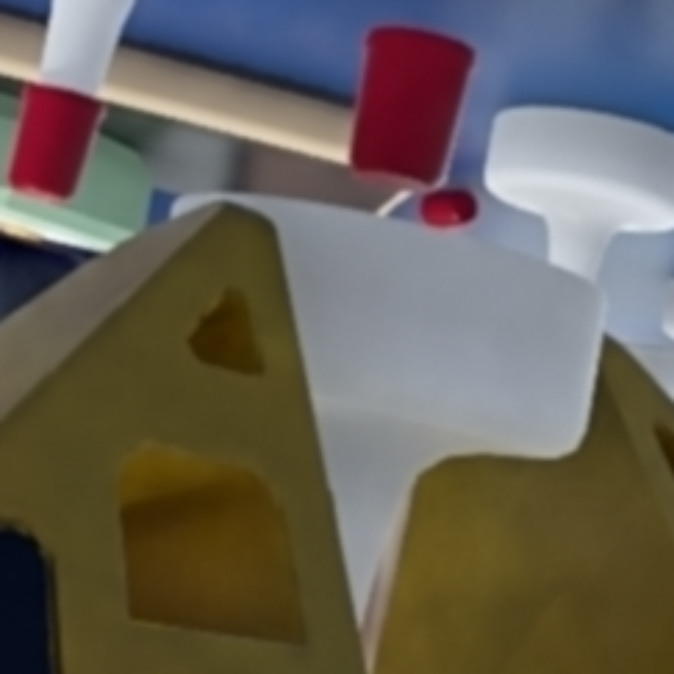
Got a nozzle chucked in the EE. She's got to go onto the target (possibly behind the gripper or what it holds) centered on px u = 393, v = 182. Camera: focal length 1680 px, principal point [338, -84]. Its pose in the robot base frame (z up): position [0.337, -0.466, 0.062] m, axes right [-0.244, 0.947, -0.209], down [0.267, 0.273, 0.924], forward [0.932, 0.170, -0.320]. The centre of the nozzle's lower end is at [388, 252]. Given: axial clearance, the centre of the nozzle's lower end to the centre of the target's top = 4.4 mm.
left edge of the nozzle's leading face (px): [175, 204]
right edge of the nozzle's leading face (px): [605, 300]
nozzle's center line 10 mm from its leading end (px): [359, 390]
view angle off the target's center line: 80°
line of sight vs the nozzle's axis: 82°
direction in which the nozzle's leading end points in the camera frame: [0.22, -0.92, 0.32]
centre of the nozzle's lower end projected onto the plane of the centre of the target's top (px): [400, 192]
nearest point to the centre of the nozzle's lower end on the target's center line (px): [381, 243]
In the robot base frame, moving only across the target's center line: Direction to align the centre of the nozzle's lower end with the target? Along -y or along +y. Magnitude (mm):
1 mm -y
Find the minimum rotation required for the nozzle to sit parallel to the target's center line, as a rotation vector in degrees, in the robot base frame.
[0, 0, 0]
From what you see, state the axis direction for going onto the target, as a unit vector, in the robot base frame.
[0.00, 0.00, -1.00]
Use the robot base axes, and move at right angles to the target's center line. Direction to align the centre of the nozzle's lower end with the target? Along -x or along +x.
-x
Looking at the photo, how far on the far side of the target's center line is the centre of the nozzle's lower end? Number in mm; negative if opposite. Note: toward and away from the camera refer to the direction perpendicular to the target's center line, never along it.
+4
